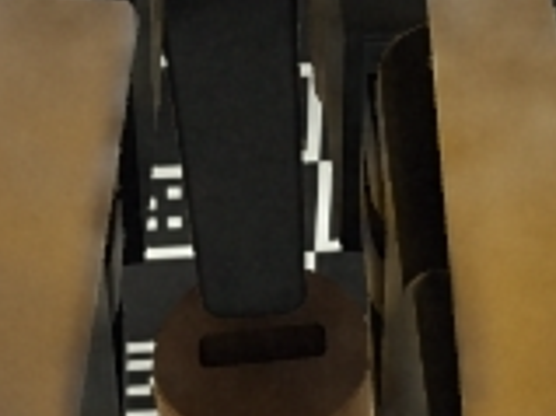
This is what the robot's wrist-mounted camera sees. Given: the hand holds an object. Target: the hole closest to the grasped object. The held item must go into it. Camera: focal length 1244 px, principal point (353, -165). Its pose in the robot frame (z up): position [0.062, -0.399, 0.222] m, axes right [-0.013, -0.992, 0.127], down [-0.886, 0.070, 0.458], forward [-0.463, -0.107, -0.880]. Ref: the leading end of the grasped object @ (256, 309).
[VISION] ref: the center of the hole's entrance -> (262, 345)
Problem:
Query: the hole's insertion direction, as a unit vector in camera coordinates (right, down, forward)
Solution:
[0.01, 0.89, 0.46]
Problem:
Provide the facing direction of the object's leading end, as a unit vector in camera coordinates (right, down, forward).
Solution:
[0.02, 0.89, 0.46]
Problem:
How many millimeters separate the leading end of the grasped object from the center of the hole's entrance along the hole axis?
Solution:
3.1 mm
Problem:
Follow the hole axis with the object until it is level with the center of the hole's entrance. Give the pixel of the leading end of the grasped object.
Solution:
(257, 327)
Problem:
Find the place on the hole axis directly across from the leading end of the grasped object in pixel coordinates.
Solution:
(261, 326)
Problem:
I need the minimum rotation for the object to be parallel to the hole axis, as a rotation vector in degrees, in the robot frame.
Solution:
[0, -1, -1]
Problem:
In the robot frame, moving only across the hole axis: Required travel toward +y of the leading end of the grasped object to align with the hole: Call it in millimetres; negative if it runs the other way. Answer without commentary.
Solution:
-0.4
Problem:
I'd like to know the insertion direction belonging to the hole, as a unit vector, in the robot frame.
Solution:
[-1.00, 0.00, 0.00]
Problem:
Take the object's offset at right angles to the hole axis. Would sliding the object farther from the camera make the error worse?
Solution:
Yes
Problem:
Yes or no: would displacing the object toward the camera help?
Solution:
Yes
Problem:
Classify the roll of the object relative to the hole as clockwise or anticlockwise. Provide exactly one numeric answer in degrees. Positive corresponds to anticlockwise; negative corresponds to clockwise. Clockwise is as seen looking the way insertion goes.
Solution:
0
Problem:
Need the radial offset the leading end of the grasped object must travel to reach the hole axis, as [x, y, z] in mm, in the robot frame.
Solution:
[0.0, -0.4, 2.7]
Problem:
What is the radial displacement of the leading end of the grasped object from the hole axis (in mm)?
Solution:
2.8 mm
